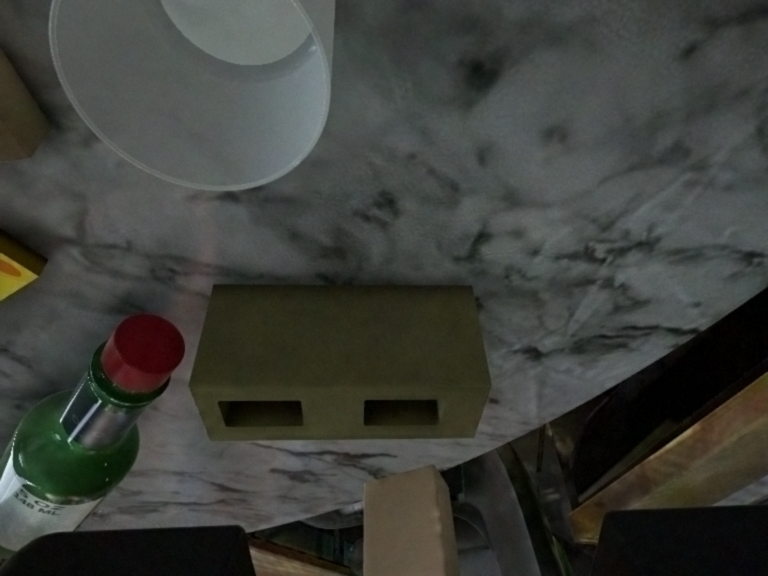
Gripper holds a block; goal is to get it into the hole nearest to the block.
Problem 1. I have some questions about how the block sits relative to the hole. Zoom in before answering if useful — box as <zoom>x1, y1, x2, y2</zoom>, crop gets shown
<zoom>230, 326, 480, 576</zoom>
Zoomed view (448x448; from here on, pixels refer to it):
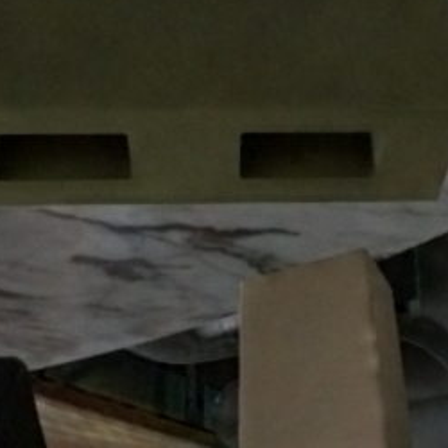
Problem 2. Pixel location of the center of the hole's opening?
(311, 155)
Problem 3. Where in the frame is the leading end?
(316, 283)
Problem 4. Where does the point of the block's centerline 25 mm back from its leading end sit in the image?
(324, 418)
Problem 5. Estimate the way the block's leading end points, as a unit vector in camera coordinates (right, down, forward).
[-0.02, -0.61, 0.80]
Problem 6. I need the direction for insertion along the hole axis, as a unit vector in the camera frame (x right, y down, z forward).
[-0.03, -0.73, 0.68]
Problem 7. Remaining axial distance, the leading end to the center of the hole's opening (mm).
18.3 mm
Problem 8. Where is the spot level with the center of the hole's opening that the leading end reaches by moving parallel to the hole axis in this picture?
(310, 194)
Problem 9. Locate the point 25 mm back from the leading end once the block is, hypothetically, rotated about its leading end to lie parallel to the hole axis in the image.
(325, 428)
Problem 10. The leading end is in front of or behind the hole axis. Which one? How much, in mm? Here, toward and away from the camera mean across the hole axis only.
Behind, 14.8 mm
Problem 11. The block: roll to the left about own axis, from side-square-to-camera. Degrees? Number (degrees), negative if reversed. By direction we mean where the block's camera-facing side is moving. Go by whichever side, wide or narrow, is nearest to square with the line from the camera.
19.6
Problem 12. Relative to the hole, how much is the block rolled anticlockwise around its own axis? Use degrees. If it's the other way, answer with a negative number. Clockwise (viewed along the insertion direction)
25.3
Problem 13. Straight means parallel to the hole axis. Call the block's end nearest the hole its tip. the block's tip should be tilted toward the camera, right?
yes
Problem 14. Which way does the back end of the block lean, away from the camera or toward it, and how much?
Toward the camera, 9.7 degrees.
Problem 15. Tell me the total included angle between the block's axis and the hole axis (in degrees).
9.7°
